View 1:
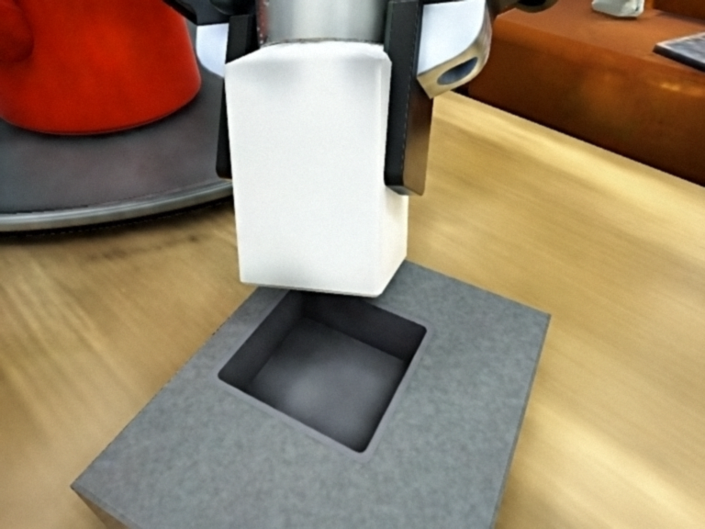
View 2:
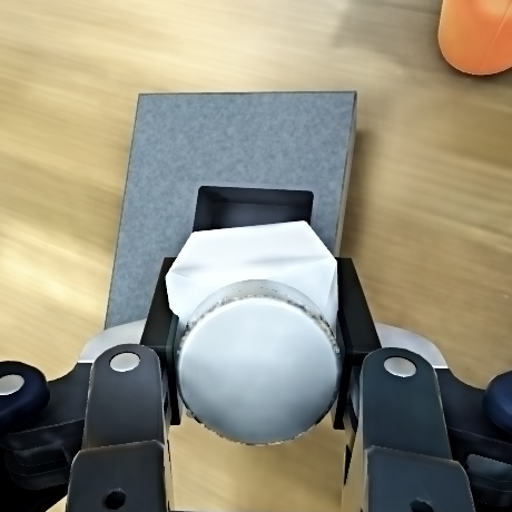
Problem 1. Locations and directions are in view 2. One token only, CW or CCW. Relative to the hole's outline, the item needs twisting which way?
CW
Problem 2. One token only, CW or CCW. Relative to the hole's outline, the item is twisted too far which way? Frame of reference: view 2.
CCW
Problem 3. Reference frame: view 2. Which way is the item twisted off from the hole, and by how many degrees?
Counterclockwise, 10.5°
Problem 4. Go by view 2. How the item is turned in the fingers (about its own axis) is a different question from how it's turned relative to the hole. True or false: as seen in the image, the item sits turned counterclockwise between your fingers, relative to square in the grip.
True
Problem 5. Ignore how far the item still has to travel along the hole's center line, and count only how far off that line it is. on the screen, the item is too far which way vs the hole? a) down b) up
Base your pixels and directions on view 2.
a
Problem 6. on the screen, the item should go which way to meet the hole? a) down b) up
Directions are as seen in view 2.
b
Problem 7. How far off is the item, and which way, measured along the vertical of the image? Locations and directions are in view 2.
15 mm toward the bottom
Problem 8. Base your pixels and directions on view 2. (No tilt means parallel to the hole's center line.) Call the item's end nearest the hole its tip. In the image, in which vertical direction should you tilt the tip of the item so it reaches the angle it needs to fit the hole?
Down
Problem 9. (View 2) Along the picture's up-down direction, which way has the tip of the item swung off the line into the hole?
Upward
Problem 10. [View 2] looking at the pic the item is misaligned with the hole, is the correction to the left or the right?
to the left
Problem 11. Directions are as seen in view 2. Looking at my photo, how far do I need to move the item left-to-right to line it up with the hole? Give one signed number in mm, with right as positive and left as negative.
-5 mm
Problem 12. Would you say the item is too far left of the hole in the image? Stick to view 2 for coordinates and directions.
No
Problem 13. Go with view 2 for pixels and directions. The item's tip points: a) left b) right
a
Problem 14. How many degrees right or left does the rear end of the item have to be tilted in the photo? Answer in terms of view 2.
11.2° left.
